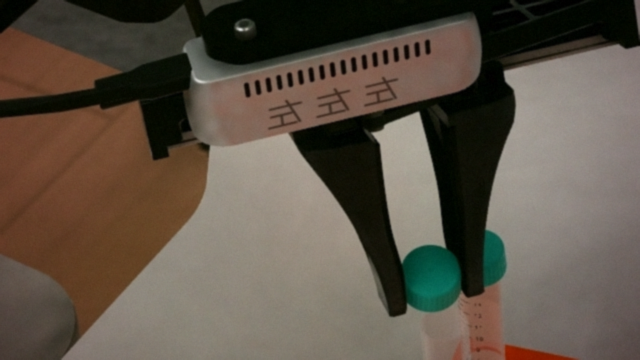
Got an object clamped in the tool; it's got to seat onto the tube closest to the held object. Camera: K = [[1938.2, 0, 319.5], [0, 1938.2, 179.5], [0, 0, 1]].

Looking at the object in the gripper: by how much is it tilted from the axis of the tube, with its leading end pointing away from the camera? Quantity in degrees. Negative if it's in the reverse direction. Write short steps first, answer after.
Leading end at (430, 284)
10 mm back along its center line: (430, 270)
If it were straight, that would be at (428, 264)
The difference has a component of 6.0 px nearer to the camera
At about 2.14 px/mm, that's 6.0 / 2.14 = 2.8 mm
Its top leans asin(2.8 / 10) = 16° that way, so its leading end points further from the camera
Final answer: 16
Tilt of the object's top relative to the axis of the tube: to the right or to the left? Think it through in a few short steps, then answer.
Leading end at (430, 284)
10 mm back along its center line: (430, 270)
If it were straight, that would be at (428, 264)
The difference has a component of 1.9 px to the right
At about 2.99 px/mm, that's 1.9 / 2.99 = 0.6 mm
Its top leans asin(0.6 / 10) = 3° that way, so its leading end points to the left
Final answer: Right
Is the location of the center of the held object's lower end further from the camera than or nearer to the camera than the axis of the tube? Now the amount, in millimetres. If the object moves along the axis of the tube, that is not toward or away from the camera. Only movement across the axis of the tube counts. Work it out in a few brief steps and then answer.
Leading end at (430, 284), tube at (443, 323)
Gap along the axis ≈ 24.7 mm
Pushed straight on, it lands at (434, 333)
Its miss has a component of 9.2 px nearer to the camera
Scale that way ≈ 2.12 px/mm
Offset = 9.2 / 2.12 = 4.3 mm
Final answer: Nearer, 4.3 mm
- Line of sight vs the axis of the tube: 43 degrees
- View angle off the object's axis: 28 degrees
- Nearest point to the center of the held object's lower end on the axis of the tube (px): (439, 274)
